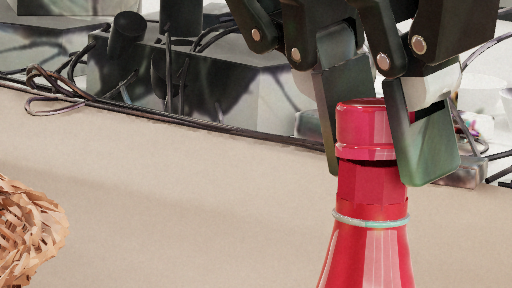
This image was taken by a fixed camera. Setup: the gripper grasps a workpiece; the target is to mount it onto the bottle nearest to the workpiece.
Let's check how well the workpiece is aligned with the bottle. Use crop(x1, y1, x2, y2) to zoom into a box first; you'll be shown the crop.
crop(320, 70, 450, 200)
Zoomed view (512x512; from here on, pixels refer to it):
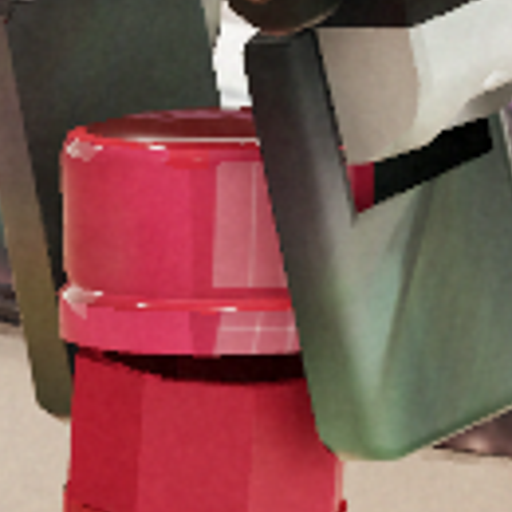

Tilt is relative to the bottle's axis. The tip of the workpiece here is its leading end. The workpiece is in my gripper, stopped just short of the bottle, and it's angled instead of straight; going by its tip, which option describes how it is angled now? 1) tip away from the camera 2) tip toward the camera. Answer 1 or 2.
2

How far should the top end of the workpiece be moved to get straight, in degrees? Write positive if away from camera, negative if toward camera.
-4.9°

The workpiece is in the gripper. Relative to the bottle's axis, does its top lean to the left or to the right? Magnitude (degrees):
Left, 5.1 deg

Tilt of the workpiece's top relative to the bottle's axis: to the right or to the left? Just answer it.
Left

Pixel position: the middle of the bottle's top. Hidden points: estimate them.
(214, 354)

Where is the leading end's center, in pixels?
(234, 330)

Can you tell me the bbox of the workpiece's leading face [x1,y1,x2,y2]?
[61, 306, 408, 355]

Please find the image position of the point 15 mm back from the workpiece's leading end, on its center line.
(230, 152)

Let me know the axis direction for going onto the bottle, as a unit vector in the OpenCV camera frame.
[-0.05, 0.97, 0.22]

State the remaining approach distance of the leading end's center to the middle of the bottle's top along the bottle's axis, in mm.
2.0 mm

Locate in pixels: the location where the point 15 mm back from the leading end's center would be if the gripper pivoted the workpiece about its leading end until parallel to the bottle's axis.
(246, 155)

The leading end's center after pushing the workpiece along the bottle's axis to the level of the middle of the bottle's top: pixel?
(232, 353)

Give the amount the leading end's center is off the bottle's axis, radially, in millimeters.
1.7 mm

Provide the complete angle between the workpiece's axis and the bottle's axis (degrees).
7.0 deg
